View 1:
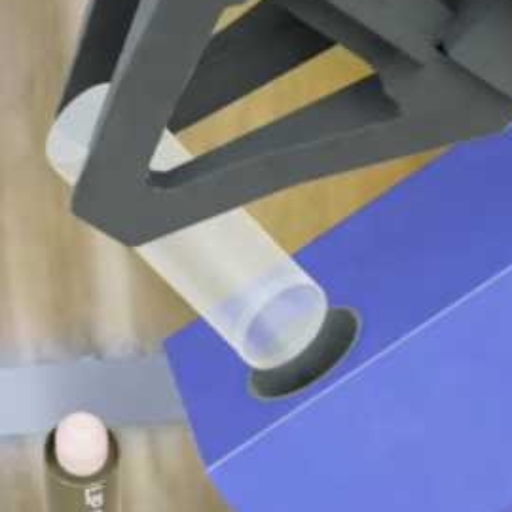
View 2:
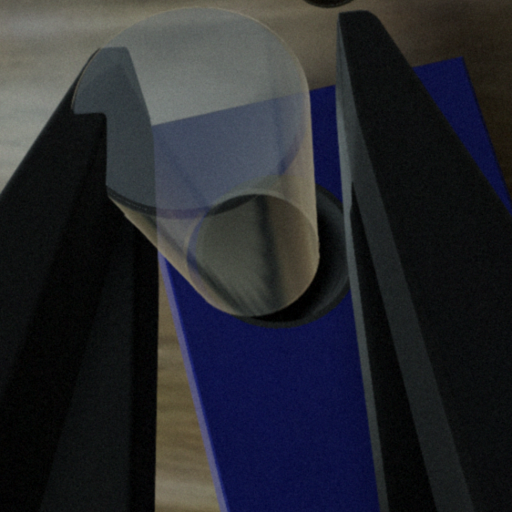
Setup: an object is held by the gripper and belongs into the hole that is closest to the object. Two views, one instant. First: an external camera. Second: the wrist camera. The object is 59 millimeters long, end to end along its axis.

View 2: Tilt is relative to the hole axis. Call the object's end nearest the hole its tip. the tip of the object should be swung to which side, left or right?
left

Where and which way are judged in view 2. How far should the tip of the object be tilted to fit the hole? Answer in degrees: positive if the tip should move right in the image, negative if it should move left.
-10°

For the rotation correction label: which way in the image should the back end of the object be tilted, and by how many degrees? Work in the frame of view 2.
Right, 10°

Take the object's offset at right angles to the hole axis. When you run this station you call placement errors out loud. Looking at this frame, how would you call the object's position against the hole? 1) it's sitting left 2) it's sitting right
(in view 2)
1

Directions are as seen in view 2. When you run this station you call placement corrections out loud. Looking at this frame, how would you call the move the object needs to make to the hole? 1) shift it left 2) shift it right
2

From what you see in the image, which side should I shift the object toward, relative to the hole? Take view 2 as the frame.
The right

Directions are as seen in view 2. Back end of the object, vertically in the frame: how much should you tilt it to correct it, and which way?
3°, down

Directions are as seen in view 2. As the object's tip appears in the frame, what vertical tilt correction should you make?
Tip tilted up

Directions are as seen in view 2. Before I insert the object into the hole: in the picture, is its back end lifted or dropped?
Lifted

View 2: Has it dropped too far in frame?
Yes

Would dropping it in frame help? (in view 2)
No
